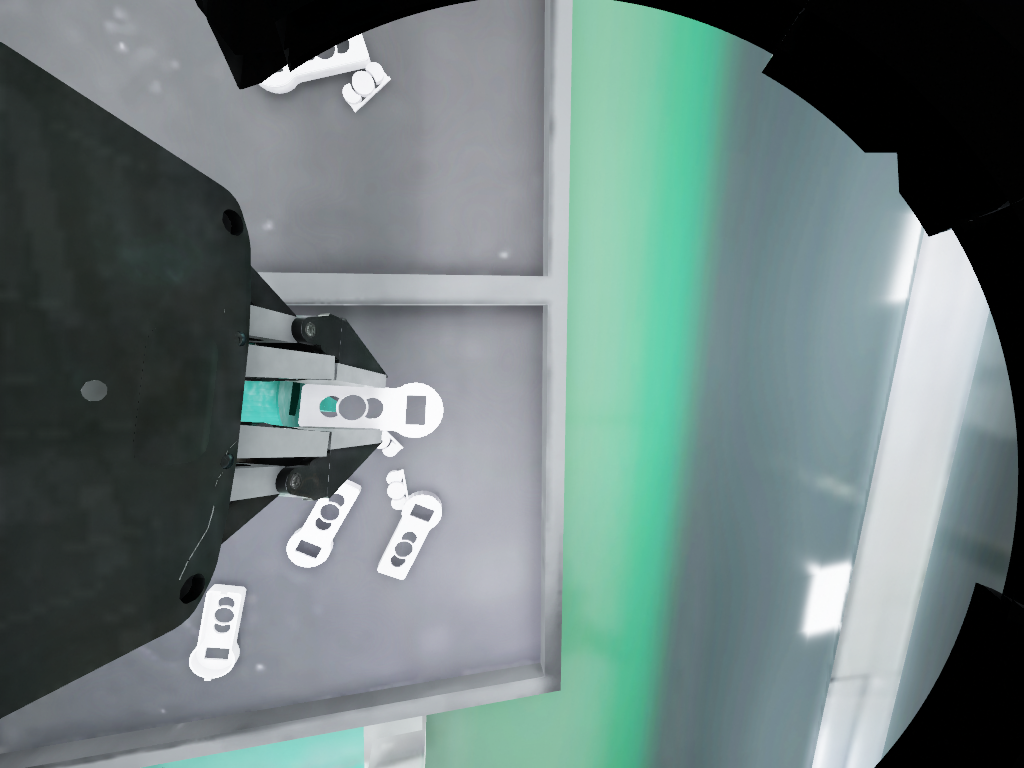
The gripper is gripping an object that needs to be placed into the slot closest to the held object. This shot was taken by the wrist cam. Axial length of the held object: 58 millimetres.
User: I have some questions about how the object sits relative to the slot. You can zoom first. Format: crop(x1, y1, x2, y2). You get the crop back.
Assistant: crop(230, 330, 440, 540)
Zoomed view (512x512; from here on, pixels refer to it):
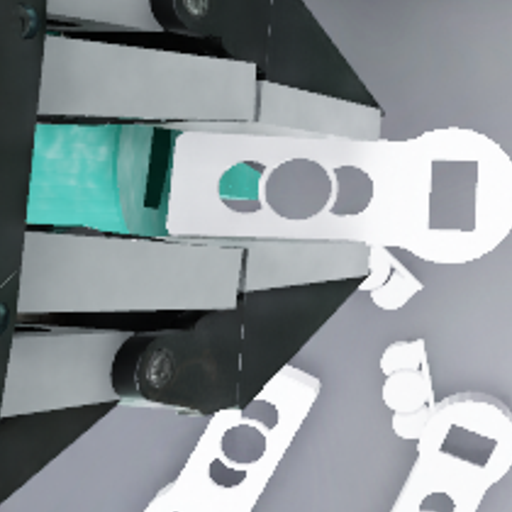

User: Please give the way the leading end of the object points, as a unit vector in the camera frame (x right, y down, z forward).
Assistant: [-0.96, -0.06, -0.26]

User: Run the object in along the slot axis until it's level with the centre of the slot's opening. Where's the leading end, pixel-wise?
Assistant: [156, 184]

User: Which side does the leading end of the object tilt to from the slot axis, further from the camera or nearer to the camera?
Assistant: Nearer

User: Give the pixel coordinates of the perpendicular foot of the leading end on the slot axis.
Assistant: [180, 154]

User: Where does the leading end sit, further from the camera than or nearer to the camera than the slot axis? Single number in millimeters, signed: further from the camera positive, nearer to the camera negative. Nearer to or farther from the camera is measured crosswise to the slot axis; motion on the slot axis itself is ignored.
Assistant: -0.3

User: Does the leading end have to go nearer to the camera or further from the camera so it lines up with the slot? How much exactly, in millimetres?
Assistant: Further, 0.3 mm

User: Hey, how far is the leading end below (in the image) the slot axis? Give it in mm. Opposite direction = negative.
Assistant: 5.4

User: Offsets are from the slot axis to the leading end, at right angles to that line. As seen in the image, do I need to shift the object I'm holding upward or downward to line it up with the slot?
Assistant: upward

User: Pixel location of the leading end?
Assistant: [176, 185]

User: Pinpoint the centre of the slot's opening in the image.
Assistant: [160, 153]

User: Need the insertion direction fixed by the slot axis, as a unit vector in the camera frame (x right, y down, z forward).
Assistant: [-0.98, -0.06, -0.17]

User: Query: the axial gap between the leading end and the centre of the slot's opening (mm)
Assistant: 3.2 mm

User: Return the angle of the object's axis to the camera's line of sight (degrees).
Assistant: 77°
